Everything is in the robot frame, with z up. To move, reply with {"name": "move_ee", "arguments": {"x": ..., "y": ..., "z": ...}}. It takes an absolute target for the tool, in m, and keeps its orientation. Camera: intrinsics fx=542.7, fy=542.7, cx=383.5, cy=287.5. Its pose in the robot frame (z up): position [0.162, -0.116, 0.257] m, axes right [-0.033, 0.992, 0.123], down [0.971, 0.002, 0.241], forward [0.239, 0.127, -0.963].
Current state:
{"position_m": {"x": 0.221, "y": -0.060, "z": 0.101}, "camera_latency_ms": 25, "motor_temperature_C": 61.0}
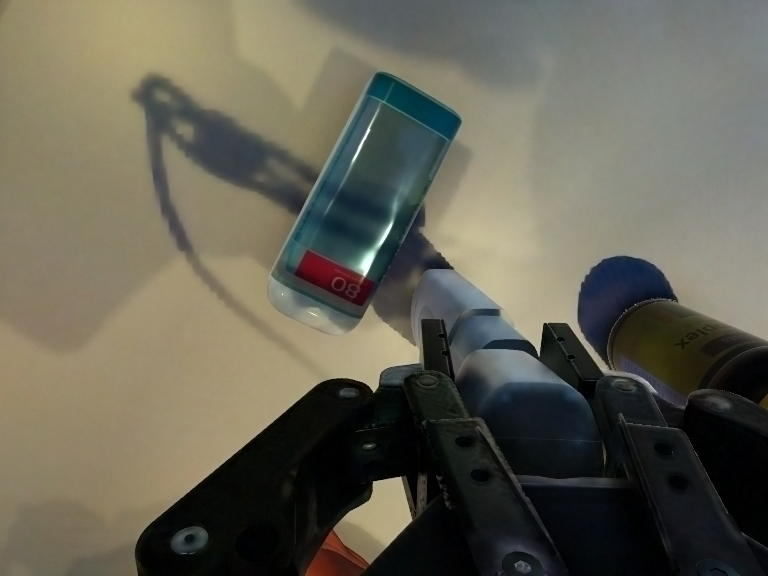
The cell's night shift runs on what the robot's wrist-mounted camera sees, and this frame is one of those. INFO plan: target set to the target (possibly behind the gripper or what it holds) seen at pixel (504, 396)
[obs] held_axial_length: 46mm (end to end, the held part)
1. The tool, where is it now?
{"x": 0.221, "y": -0.060, "z": 0.101}

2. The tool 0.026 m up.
{"name": "move_ee", "arguments": {"x": 0.221, "y": -0.060, "z": 0.127}}

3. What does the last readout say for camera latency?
25 ms
